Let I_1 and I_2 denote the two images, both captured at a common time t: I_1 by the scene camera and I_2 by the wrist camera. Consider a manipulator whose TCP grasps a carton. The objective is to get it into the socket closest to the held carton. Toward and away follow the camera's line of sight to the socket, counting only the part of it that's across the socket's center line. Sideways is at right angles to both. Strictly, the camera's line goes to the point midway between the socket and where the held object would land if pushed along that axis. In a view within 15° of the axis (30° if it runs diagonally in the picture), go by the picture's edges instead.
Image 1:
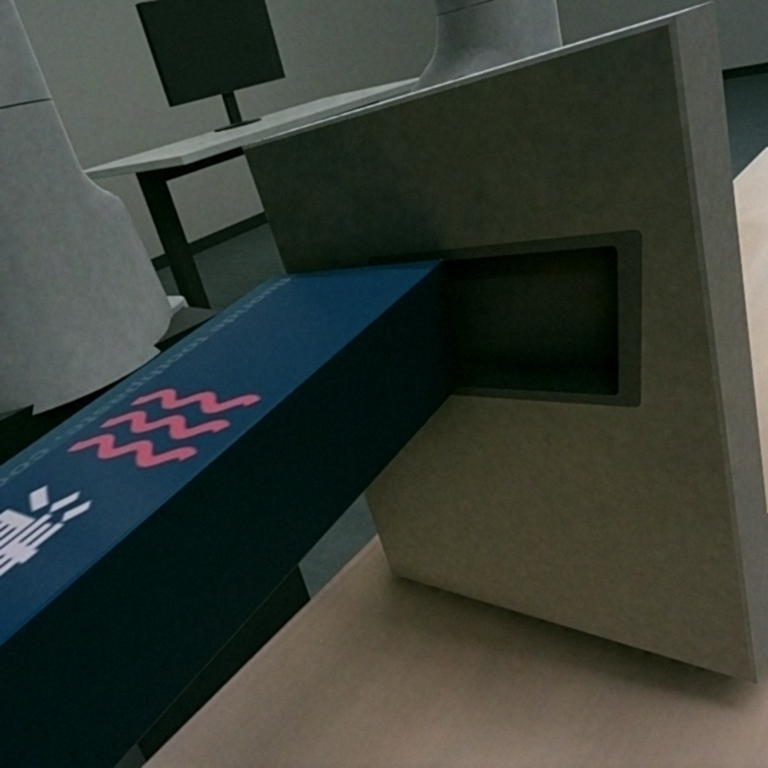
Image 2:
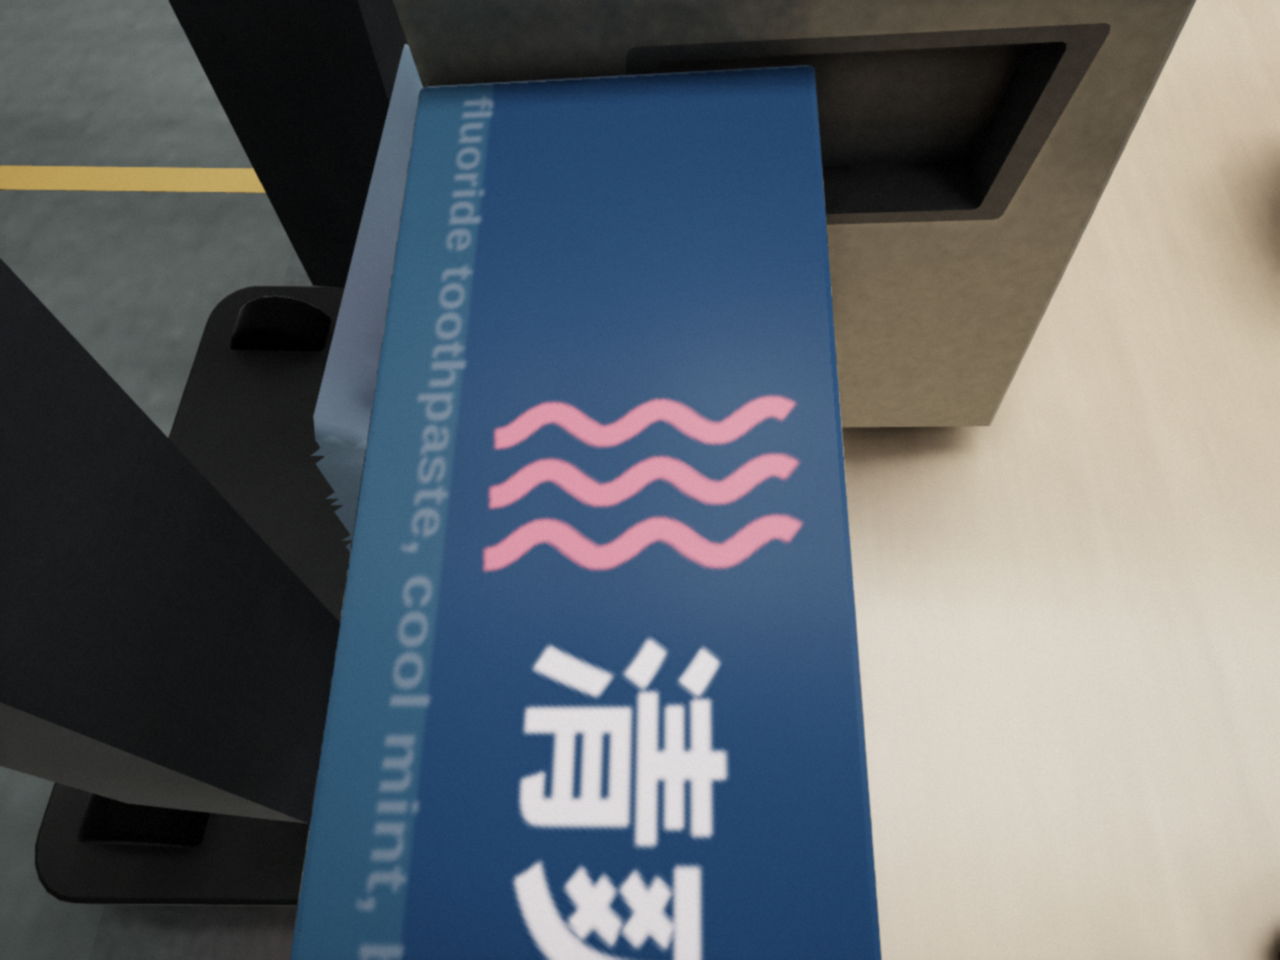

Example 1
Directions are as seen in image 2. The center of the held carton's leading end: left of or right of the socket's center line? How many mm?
Left, 32.0 mm
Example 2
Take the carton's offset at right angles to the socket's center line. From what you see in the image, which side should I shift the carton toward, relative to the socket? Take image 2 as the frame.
The right
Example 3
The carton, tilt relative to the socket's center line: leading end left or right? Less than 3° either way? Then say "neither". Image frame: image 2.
neither
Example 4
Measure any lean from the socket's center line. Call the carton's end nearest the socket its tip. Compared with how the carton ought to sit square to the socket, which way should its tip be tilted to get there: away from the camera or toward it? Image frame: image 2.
Away from the camera
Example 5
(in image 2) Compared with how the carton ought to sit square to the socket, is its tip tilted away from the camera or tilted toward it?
Toward it
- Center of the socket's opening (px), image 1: (491, 326)
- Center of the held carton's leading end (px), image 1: (364, 323)
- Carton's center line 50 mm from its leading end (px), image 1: (202, 453)
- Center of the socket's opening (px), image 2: (830, 141)
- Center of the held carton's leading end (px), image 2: (609, 152)
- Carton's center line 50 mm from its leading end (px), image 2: (593, 466)
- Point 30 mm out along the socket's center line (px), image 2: (843, 303)
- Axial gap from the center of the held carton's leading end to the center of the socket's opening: 3.3 mm
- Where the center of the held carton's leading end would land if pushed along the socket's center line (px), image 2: (610, 136)
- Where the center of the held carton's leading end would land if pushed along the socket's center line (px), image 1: (373, 317)
